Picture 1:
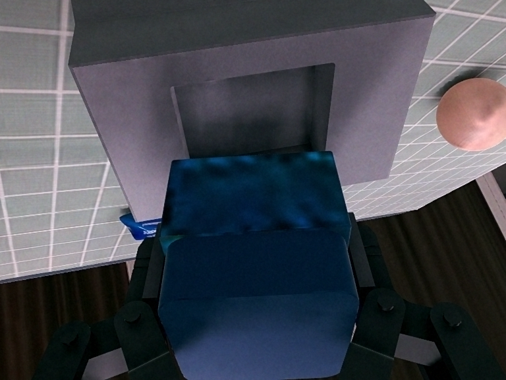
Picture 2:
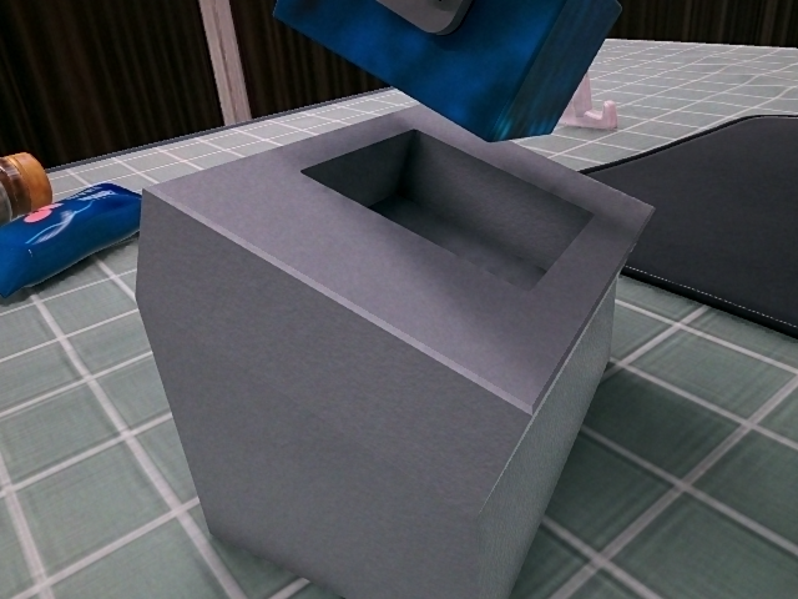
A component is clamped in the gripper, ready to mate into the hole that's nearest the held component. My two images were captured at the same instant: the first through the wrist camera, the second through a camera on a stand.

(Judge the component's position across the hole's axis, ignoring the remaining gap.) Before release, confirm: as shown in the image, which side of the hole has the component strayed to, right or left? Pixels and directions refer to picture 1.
Left

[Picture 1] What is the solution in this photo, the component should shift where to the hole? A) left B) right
B

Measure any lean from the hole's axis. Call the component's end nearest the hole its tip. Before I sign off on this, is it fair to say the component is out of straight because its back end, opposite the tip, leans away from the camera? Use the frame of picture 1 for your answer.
No

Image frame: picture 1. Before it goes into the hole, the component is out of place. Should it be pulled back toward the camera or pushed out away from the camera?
Pulled back

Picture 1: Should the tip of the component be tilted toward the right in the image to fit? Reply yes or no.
no
